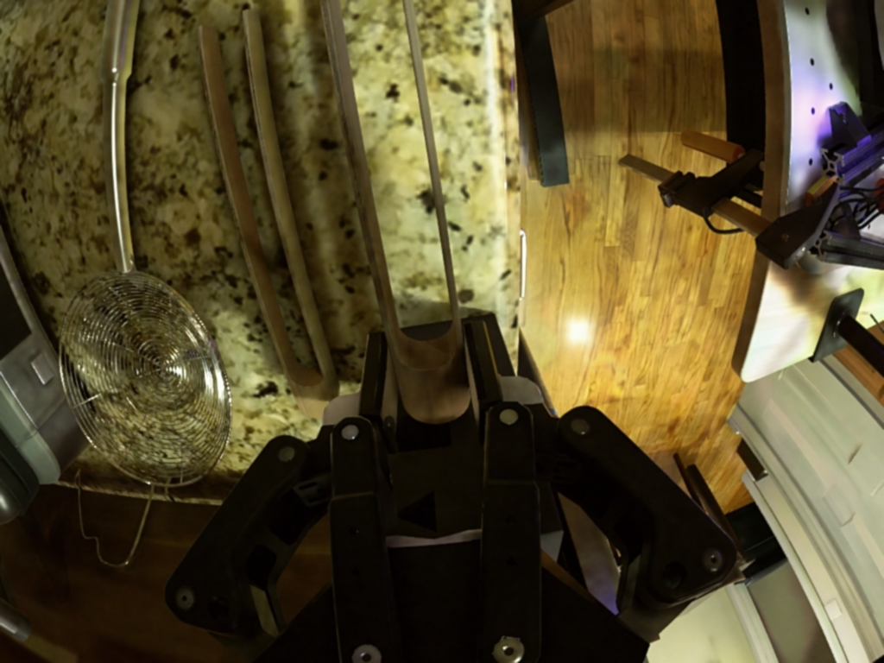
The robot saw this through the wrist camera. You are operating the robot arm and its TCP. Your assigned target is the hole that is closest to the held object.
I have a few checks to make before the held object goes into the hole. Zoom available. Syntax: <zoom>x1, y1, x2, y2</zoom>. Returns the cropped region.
<zoom>260, 170, 570, 480</zoom>
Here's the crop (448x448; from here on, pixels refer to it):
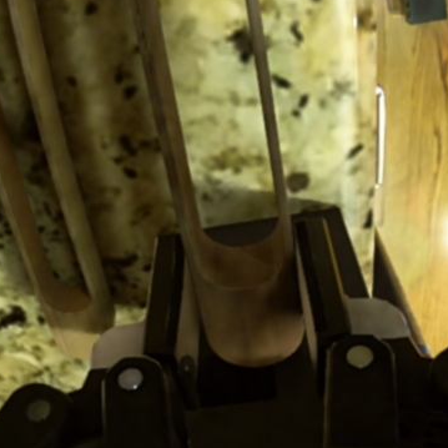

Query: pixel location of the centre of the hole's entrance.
x=228, y=377

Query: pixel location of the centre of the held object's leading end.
x=259, y=343

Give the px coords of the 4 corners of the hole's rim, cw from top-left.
x=185, y=358, x=271, y=346, x=277, y=398, x=183, y=410

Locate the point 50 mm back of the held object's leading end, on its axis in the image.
x=229, y=182

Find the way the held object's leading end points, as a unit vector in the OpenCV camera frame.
[0.13, 0.84, 0.53]

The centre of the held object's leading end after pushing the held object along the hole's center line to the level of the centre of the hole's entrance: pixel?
x=263, y=362

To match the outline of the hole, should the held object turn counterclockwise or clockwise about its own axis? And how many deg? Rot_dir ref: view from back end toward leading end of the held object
Counterclockwise, 1 deg

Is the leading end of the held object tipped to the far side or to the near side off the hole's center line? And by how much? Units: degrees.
Near side, 1 deg

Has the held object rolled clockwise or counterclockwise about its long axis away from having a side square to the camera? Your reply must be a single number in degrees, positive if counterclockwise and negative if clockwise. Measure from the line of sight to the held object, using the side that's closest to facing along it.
-5

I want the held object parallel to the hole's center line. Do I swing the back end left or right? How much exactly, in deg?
Left, 1 deg

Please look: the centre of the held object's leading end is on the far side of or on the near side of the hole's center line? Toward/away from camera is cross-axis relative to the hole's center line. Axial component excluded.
Far side

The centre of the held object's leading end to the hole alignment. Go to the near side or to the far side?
Near side
